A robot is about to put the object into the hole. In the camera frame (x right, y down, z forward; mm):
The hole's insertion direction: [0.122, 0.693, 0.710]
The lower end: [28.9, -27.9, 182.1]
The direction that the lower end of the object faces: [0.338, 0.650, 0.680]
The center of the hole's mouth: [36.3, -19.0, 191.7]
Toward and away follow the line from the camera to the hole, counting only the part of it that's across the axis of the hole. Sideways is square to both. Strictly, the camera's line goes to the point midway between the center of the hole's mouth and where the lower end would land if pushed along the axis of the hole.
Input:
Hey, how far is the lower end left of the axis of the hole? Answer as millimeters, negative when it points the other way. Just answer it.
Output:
+6
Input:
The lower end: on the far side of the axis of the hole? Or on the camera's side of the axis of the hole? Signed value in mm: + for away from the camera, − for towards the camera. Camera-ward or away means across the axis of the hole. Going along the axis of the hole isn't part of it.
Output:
-1
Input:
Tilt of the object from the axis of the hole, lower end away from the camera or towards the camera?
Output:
Away
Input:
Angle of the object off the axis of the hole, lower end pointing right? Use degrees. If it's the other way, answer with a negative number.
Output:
+13
